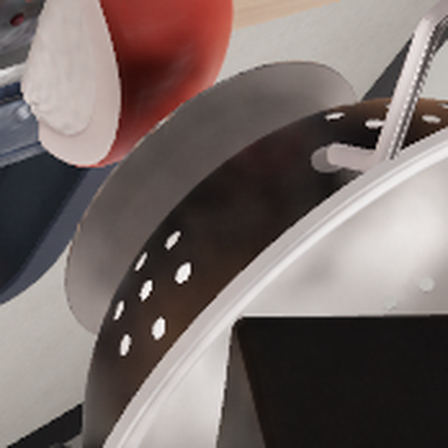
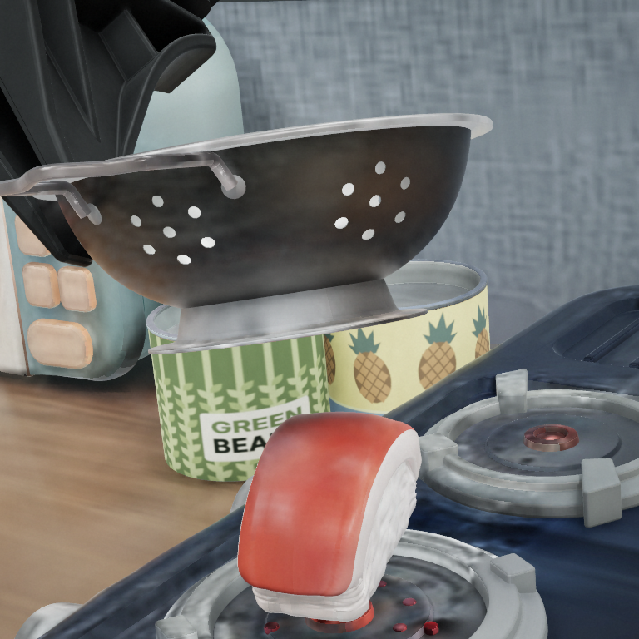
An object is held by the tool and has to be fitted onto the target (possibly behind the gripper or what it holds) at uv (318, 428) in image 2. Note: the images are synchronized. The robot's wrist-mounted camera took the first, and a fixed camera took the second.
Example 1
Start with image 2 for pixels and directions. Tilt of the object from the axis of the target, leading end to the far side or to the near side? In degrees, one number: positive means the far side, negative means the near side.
-16.2
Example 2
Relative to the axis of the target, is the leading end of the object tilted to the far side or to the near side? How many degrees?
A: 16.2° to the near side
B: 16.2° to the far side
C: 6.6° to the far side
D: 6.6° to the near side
A
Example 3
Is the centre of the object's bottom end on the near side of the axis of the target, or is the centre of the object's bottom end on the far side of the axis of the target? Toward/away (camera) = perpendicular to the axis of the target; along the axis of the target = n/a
far side
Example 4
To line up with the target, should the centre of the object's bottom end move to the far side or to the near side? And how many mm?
near side, 5.7 mm
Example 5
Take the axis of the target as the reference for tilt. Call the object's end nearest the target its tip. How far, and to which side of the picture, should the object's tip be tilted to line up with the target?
2.6° to the left
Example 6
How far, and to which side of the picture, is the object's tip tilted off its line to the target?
2.6° to the right
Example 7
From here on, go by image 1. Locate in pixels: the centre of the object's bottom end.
[219, 204]
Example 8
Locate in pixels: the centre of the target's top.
[167, 115]
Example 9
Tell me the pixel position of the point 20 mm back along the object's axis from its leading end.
[293, 292]
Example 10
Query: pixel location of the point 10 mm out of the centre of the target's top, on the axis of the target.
[202, 156]
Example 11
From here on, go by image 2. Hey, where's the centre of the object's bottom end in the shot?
[288, 334]
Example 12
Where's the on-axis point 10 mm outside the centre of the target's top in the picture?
[314, 385]
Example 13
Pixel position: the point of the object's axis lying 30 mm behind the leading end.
[267, 195]
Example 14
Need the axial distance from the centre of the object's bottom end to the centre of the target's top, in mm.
20.1 mm
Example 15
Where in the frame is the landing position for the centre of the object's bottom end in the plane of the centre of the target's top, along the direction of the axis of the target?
[297, 420]
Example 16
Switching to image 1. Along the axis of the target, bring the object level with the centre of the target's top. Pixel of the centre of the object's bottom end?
[147, 117]
